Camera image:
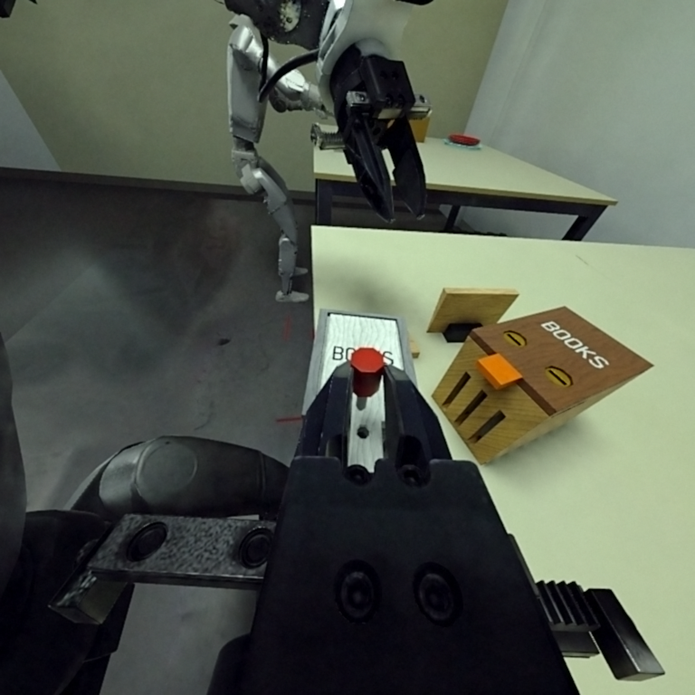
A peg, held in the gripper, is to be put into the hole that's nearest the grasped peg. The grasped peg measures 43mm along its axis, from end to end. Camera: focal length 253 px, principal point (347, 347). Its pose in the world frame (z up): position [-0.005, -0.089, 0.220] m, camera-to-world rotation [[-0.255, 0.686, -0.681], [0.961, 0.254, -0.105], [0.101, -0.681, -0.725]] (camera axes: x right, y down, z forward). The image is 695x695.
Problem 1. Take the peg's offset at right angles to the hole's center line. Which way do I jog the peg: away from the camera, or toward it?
toward
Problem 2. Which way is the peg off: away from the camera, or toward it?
away
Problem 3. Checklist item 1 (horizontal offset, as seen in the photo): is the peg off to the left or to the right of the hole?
Left
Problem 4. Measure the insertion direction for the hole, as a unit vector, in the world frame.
[0.00, 0.00, -1.00]
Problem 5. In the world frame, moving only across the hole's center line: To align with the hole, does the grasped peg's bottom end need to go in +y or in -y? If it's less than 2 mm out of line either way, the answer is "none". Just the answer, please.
+y
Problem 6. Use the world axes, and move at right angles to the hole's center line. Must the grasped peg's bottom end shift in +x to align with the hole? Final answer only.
Yes
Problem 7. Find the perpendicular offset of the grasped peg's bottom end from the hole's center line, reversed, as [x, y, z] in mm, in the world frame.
[7.6, 4.9, 0.0]
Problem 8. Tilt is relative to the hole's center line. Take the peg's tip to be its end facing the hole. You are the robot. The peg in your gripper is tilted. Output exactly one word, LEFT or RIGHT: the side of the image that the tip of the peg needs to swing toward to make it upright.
LEFT
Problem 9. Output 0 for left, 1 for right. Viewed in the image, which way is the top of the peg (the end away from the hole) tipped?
0
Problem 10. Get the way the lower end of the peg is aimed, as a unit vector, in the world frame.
[0.00, 0.07, -1.00]
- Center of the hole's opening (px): (363, 431)
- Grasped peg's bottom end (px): (360, 408)
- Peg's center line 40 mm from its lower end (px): (366, 363)
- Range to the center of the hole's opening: 15.5 cm
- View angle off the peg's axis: 31 degrees
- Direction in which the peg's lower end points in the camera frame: [-0.04, 0.70, 0.72]
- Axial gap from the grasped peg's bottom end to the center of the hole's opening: 11 mm
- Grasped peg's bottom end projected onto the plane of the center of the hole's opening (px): (358, 417)
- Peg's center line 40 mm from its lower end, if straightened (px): (372, 364)
